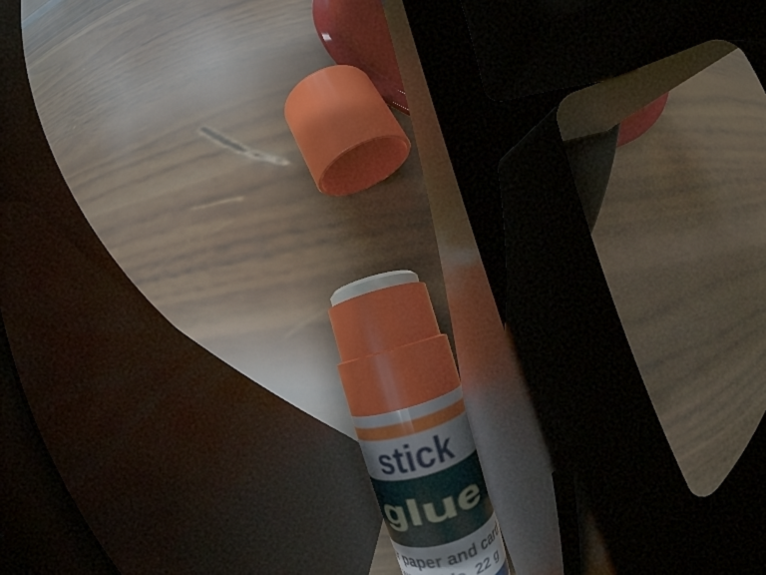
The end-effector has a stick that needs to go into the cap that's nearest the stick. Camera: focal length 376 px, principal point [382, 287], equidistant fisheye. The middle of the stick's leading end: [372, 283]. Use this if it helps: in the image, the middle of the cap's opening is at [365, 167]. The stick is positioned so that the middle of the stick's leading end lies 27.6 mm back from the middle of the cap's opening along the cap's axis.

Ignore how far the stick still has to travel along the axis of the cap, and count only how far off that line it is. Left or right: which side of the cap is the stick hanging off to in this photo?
left
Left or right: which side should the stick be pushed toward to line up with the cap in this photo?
right
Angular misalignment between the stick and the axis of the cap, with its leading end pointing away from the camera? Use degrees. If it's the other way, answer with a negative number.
1
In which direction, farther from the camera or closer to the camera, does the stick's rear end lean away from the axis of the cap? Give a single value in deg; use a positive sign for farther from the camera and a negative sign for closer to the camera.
-1
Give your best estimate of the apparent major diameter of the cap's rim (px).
94
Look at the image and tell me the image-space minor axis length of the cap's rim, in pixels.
41
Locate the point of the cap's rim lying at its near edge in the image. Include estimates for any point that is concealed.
[357, 146]
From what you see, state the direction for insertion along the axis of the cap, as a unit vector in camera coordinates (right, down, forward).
[-0.44, -0.89, 0.15]
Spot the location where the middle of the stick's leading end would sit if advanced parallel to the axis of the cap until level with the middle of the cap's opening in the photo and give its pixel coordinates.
[325, 186]
